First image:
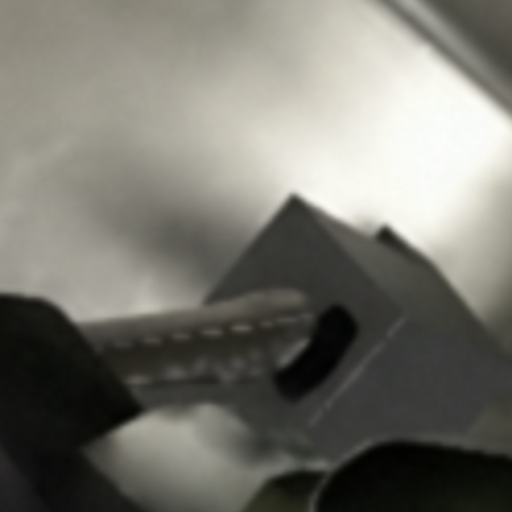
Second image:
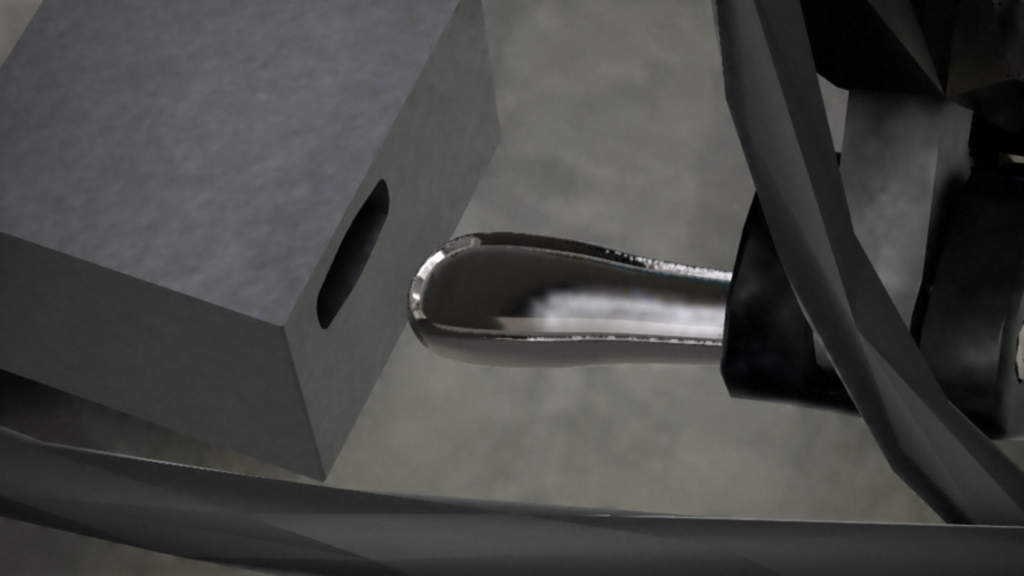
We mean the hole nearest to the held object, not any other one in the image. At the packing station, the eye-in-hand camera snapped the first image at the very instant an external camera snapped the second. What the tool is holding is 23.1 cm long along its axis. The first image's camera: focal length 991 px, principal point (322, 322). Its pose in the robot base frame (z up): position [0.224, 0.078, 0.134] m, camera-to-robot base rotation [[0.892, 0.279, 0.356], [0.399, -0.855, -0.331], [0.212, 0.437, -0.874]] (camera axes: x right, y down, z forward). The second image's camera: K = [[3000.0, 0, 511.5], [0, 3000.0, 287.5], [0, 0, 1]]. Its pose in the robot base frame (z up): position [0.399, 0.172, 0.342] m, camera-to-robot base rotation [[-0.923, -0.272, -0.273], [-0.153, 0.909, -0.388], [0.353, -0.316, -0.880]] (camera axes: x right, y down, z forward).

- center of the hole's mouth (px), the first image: (314, 354)
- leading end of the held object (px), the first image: (291, 333)
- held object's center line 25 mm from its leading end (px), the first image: (245, 339)
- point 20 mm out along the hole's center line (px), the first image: (258, 333)
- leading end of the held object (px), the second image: (420, 291)
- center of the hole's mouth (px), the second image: (353, 254)
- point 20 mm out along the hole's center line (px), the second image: (477, 294)
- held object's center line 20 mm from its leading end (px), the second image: (532, 301)
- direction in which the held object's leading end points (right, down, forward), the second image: [-0.81, -0.07, 0.58]
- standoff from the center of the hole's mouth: 12.2 mm
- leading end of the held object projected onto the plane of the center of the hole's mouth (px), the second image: (344, 266)
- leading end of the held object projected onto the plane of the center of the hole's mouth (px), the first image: (324, 346)
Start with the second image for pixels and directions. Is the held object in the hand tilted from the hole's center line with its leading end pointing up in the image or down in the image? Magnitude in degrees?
10 deg down
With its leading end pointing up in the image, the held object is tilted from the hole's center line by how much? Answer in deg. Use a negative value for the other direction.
-10
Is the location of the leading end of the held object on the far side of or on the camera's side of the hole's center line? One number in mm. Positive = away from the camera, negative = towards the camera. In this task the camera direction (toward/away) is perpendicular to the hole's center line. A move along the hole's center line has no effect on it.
-1.9
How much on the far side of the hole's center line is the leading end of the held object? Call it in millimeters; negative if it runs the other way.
-1.9
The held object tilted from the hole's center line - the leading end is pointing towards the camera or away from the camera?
away
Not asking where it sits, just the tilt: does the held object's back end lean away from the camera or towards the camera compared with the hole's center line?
towards
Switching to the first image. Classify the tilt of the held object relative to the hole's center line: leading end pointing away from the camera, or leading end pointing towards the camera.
away
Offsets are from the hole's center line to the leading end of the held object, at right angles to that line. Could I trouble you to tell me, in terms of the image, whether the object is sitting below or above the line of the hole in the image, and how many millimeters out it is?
Above, 2.3 mm
